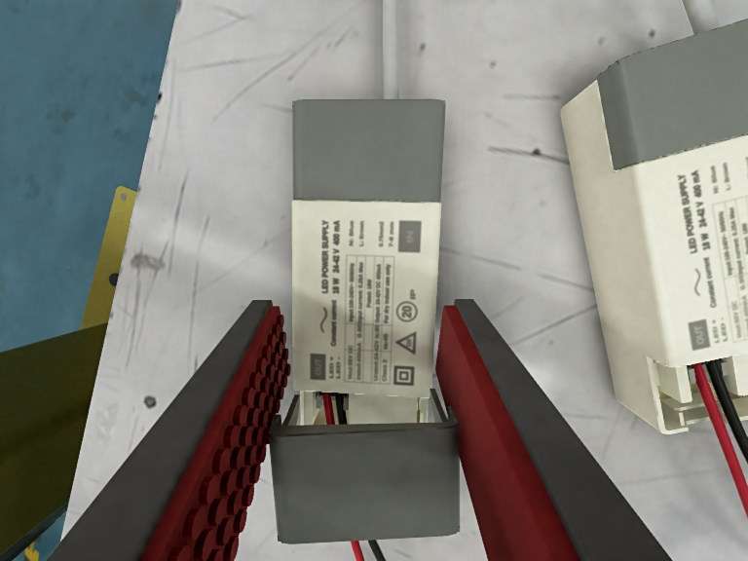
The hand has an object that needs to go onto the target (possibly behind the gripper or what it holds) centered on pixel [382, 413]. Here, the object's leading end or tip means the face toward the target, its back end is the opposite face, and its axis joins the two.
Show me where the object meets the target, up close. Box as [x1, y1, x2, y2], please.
[260, 300, 490, 530]
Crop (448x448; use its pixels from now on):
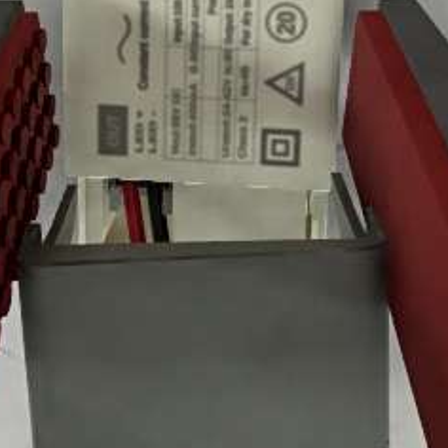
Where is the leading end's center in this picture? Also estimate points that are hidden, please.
(208, 256)
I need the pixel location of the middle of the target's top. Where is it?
(239, 220)
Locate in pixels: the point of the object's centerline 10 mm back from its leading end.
(207, 307)
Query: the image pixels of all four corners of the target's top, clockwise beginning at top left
(172, 176), (308, 182), (306, 264), (172, 257)
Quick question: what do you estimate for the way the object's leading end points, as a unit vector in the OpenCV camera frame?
[-0.02, -0.13, 0.99]
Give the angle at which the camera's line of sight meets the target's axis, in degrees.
30°
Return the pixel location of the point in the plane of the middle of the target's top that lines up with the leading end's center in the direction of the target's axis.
(214, 215)
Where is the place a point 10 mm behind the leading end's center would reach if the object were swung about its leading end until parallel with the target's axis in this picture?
(200, 307)
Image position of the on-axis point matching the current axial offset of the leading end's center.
(236, 261)
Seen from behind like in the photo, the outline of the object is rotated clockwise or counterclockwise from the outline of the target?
counterclockwise
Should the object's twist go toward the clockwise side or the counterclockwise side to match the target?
clockwise
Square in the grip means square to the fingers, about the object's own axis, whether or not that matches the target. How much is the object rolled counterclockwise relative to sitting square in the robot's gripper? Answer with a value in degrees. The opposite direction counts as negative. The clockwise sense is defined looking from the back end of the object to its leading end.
2
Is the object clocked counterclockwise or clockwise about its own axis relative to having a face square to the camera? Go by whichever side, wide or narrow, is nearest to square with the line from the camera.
Counterclockwise
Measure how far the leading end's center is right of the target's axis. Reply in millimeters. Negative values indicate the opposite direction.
-4
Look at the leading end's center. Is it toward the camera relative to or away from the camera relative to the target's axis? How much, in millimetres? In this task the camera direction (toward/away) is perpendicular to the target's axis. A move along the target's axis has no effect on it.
0 mm
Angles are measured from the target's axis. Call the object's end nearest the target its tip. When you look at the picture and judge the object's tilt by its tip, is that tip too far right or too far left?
The tip is too far left.
